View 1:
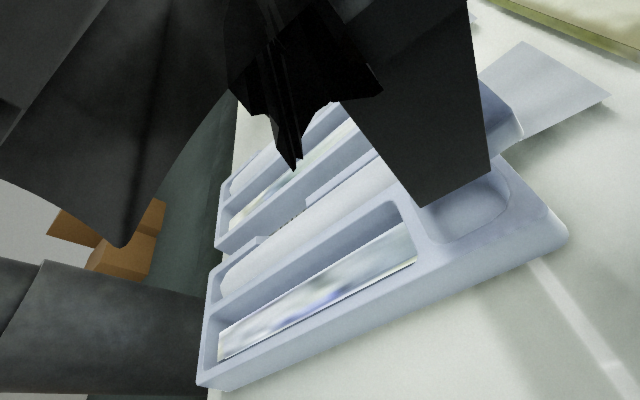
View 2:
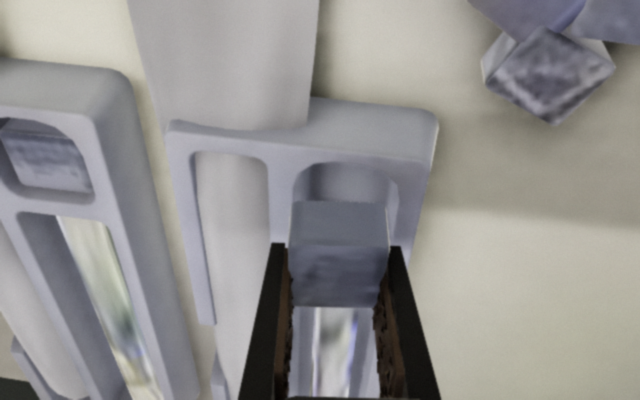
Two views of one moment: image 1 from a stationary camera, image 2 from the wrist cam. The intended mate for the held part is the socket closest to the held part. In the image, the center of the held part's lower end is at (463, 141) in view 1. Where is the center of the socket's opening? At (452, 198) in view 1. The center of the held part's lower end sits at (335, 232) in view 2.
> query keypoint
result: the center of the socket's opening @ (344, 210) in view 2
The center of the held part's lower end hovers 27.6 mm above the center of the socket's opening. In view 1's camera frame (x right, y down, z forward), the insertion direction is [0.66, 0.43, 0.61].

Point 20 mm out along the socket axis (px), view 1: (434, 177)
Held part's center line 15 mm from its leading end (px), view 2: (336, 273)
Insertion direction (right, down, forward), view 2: [0.14, -0.67, 0.73]
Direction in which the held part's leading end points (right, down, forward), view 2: [0.01, -0.74, 0.67]
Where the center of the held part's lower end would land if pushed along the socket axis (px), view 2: (345, 175)
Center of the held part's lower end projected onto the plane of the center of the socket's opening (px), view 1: (485, 176)
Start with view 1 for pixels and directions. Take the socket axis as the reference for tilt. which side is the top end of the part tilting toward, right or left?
left
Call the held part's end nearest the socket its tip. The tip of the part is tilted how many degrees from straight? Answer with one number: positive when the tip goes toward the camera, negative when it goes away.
-8°
